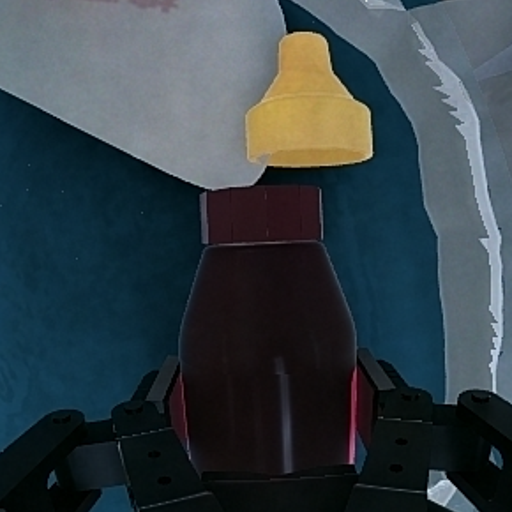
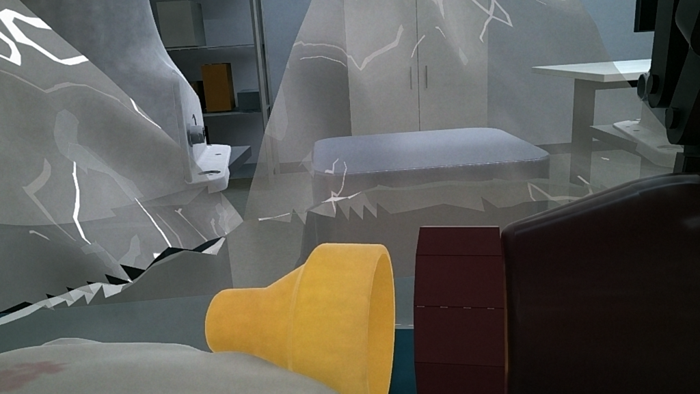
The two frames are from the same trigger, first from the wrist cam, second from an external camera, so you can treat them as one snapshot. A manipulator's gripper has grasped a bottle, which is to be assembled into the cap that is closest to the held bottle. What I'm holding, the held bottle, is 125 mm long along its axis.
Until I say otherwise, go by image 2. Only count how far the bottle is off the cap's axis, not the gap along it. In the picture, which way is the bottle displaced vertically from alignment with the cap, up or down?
Up

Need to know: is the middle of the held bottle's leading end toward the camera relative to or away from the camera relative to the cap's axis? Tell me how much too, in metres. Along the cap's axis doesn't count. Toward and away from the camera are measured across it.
Toward, 0.0226 m

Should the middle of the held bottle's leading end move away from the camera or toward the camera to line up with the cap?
Away

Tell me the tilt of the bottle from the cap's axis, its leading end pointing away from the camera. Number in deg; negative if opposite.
0
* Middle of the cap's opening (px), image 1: (310, 158)
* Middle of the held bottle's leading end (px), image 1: (260, 191)
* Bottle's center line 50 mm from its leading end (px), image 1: (267, 351)
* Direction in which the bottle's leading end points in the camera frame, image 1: [-0.05, -0.99, -0.11]
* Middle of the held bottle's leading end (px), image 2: (423, 314)
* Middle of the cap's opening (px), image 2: (382, 331)
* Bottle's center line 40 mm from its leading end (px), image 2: (636, 322)
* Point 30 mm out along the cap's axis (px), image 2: (508, 338)
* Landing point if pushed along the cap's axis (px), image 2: (365, 311)
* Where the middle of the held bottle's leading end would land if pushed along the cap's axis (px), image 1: (259, 152)
